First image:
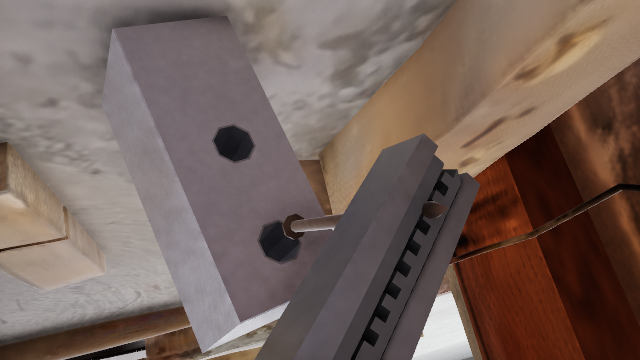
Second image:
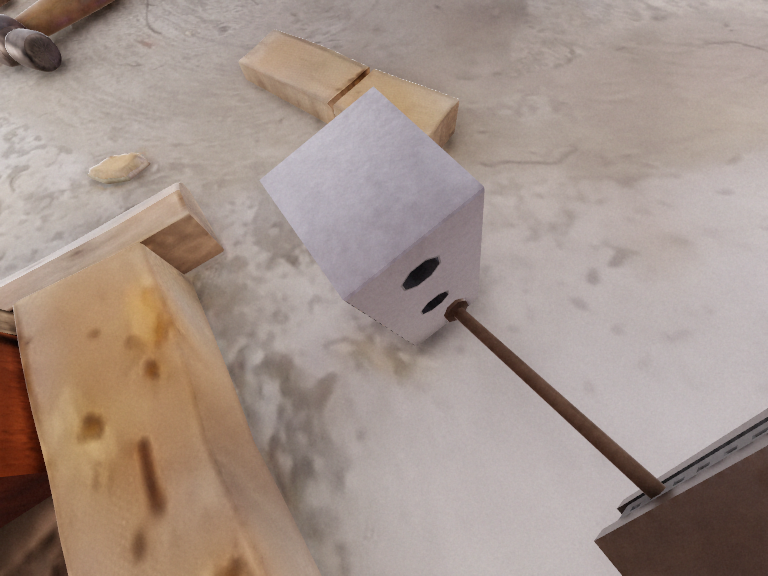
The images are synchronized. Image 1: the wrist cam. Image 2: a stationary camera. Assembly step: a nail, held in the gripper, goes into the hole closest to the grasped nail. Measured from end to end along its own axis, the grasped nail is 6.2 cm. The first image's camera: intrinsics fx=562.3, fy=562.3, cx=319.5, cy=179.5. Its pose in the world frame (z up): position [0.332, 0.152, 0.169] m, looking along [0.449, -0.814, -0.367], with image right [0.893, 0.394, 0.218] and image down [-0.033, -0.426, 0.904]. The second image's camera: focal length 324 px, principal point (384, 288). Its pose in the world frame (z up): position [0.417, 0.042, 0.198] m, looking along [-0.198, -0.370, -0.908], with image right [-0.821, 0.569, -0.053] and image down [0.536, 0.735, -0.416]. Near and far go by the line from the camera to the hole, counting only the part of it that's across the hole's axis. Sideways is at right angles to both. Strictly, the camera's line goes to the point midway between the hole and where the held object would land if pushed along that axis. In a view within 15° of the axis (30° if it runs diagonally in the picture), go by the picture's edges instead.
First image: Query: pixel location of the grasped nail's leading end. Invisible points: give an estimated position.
(293, 226)
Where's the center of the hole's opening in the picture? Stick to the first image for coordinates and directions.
(279, 241)
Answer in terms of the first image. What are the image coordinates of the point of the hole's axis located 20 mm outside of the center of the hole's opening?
(307, 214)
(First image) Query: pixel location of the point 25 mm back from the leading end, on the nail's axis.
(339, 221)
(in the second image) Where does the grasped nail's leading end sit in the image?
(454, 309)
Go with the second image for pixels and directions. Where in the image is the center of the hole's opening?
(421, 273)
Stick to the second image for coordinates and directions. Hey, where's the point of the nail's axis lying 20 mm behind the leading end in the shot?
(522, 370)
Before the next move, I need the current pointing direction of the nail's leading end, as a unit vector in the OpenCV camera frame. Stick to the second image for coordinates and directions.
[-0.53, -0.56, 0.63]
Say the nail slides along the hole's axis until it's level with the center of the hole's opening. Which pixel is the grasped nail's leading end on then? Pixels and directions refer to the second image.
(423, 272)
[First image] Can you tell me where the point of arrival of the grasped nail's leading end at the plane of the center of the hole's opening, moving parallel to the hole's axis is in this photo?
(277, 242)
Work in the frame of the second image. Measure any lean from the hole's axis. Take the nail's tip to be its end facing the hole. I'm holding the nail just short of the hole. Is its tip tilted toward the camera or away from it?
Away from the camera.
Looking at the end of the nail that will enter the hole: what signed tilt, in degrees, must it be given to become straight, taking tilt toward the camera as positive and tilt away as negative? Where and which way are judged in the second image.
17°
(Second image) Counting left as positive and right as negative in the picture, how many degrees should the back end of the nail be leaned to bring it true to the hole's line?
6°
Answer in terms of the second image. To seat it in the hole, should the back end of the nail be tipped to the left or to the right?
left
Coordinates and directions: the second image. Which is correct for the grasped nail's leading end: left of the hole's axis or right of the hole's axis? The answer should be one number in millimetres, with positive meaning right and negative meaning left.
1
